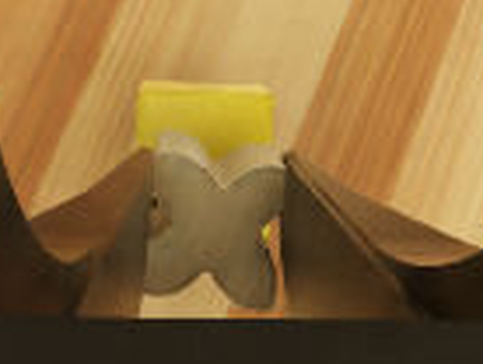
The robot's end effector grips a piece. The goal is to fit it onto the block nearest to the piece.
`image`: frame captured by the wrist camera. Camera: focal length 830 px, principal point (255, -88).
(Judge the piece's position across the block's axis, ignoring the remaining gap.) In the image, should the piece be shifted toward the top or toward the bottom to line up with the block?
Toward the top

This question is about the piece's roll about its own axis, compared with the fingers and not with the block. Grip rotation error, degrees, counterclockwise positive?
-6.8°

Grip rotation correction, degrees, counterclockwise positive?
+6.8°

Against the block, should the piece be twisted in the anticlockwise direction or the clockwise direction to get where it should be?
anticlockwise

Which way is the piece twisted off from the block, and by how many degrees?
Clockwise, 6.7°
